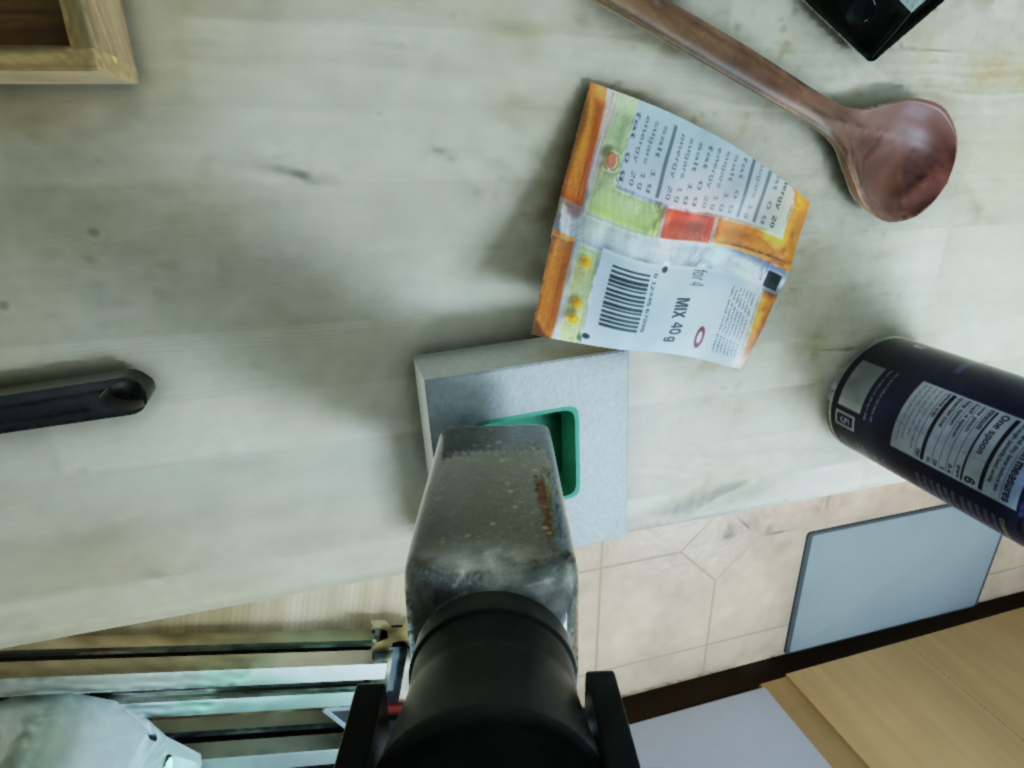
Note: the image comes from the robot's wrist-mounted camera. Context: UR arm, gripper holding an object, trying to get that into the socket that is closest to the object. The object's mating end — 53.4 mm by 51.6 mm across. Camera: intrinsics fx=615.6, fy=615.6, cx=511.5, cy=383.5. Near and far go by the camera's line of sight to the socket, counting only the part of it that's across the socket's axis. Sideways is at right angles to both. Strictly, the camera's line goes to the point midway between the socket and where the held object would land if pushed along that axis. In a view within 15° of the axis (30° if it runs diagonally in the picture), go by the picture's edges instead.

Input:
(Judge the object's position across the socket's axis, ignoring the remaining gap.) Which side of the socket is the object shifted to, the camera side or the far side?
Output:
The camera side, 17.6 mm.
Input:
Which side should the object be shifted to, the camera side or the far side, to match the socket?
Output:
The far side, 17.6 mm.
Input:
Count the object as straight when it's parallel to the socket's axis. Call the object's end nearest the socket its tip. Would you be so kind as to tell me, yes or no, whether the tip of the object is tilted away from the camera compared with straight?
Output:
Yes
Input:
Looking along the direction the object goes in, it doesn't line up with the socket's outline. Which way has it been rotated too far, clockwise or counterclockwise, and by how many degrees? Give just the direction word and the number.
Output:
clockwise 2.3
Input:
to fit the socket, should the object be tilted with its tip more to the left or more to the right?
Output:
left
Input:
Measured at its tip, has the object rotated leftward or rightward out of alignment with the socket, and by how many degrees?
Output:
Rightward, 11.8°
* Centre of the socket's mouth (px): (528, 461)
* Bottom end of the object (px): (496, 473)
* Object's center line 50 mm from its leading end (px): (495, 525)
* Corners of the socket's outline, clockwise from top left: (474, 426), (574, 408), (576, 493), (482, 513)
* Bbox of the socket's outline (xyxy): [474, 408, 576, 513]
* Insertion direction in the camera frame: [-0.28, -0.34, 0.90]
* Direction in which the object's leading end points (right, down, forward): [-0.01, -0.29, 0.96]
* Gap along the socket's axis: 20.9 mm
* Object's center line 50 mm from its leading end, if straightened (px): (527, 530)
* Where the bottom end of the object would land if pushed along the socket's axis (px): (486, 453)
